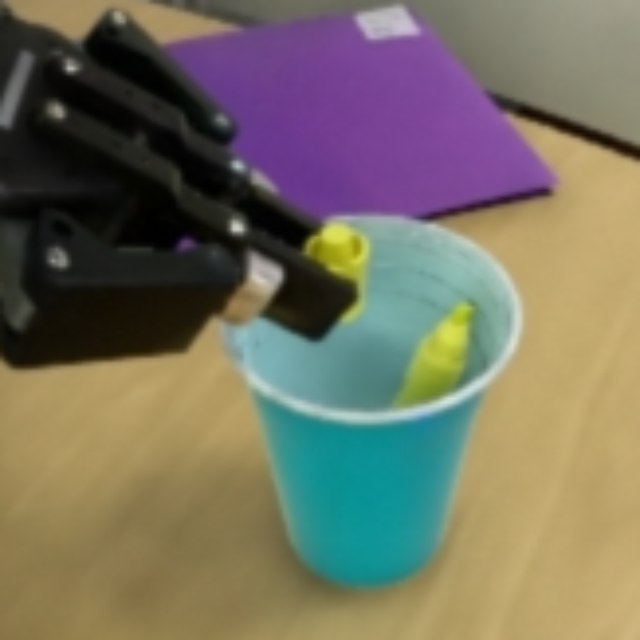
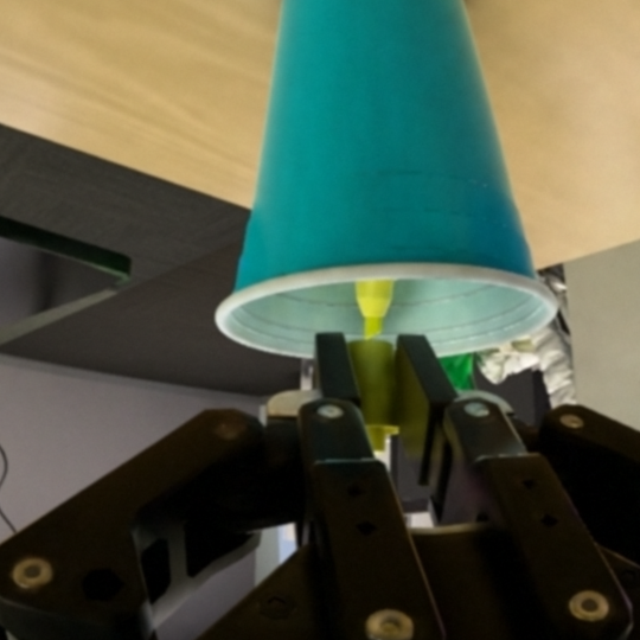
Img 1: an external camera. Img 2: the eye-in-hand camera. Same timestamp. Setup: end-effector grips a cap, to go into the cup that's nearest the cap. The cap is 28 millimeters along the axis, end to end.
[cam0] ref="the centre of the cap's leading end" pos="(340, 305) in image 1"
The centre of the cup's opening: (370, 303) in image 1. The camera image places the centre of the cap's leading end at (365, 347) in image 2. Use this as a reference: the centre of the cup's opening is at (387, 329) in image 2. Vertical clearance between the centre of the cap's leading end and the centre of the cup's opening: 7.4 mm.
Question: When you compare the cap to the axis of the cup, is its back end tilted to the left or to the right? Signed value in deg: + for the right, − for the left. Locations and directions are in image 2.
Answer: 1

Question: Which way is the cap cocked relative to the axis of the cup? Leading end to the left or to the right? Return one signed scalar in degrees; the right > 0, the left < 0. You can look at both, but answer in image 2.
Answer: -1

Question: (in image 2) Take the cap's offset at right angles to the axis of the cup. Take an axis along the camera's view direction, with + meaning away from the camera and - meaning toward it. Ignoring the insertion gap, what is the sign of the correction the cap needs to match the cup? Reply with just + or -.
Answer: +

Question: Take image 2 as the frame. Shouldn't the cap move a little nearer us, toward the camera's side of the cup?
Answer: No

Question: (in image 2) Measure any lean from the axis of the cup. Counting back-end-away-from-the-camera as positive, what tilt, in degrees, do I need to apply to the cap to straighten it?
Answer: 3 degrees

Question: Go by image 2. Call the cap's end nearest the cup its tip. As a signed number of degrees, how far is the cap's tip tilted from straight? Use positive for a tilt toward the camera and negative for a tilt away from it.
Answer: -3°
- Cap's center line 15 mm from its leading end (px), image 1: (337, 267)
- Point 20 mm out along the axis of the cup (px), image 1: (372, 254)
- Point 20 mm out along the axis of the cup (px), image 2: (388, 399)
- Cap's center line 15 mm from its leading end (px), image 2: (367, 403)
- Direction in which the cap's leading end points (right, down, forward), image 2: [0.02, -0.90, 0.43]
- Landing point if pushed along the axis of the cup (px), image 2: (365, 319)
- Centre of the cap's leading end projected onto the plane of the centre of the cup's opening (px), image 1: (339, 323)
